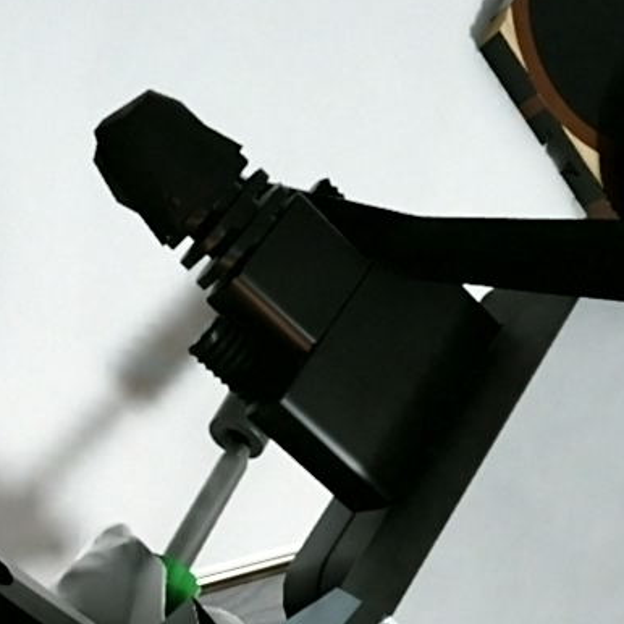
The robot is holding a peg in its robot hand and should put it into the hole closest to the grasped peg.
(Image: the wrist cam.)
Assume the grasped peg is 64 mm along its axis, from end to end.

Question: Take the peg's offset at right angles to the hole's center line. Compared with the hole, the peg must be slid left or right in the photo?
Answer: Left
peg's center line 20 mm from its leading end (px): (206, 508)
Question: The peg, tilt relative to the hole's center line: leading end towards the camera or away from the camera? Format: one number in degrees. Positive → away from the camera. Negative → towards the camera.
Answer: 0
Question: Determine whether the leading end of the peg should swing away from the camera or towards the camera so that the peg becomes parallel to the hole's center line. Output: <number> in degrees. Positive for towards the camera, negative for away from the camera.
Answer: 0
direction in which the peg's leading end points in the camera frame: [0.45, -0.77, 0.45]
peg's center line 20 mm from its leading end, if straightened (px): (207, 508)
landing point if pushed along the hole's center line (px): (245, 441)
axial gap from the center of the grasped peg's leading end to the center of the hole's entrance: 1.8 mm
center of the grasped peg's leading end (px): (242, 446)
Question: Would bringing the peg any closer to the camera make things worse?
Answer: Yes
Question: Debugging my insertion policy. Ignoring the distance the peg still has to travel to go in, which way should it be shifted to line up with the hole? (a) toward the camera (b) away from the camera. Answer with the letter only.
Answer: b
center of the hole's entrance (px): (235, 439)
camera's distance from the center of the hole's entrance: 20.9 cm
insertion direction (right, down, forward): [0.44, -0.77, 0.46]
